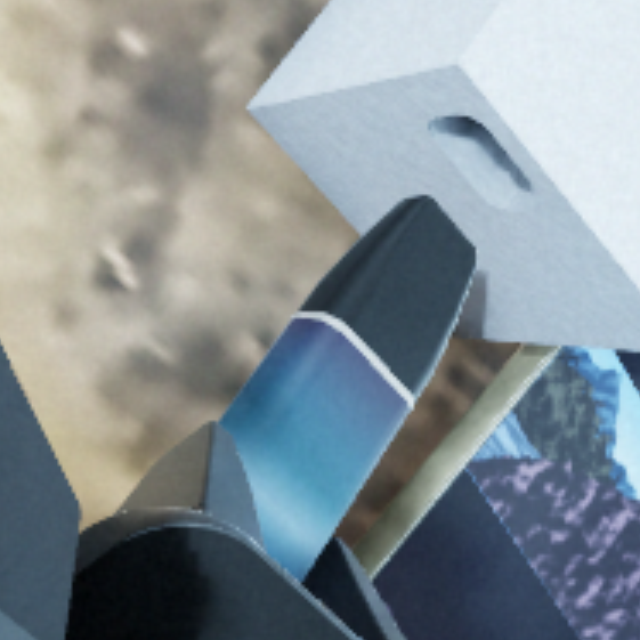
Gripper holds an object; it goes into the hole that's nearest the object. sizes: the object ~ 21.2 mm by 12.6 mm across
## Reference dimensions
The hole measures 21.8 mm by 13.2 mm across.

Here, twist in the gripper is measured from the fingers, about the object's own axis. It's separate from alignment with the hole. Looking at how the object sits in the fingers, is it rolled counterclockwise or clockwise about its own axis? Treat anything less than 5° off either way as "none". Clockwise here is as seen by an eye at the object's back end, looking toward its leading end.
none
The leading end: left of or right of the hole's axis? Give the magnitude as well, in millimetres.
Right, 0.1 mm
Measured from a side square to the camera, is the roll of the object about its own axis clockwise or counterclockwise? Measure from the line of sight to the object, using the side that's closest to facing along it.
Clockwise
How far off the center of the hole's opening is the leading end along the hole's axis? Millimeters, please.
14.2 mm
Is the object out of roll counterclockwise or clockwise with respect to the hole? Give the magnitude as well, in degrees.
Counterclockwise, 1°
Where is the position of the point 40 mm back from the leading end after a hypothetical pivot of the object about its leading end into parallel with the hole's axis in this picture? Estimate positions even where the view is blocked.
(304,434)
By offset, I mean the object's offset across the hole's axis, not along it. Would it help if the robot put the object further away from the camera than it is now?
Yes
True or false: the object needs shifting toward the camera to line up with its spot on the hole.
False
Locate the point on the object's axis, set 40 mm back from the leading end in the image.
(304,433)
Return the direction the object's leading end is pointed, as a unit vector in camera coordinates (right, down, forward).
[0.56, -0.71, 0.42]
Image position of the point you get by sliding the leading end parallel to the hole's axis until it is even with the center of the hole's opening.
(489,158)
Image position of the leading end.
(445,224)
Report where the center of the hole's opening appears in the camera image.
(484,164)
